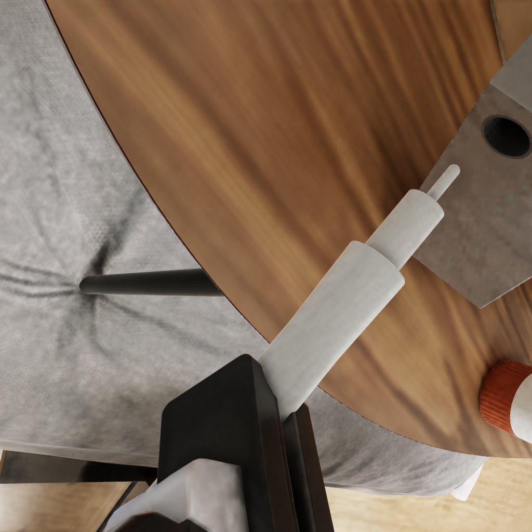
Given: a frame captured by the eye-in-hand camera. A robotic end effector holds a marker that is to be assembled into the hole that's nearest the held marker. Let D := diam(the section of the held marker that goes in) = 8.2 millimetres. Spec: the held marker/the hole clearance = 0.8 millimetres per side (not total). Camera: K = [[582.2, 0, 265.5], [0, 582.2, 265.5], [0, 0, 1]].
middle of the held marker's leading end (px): [457, 166]
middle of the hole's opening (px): [506, 137]
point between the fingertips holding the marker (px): [236, 403]
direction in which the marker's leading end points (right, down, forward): [0.65, -0.75, 0.13]
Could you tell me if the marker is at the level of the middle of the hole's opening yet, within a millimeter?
no
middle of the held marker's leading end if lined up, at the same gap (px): [472, 178]
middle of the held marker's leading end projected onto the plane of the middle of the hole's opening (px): [491, 125]
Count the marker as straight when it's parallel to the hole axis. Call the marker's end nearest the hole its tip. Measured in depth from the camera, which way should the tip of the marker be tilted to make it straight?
Away from the camera
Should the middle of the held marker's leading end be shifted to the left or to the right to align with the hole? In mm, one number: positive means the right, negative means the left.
3.7
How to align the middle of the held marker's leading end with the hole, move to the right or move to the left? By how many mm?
right, 3.7 mm
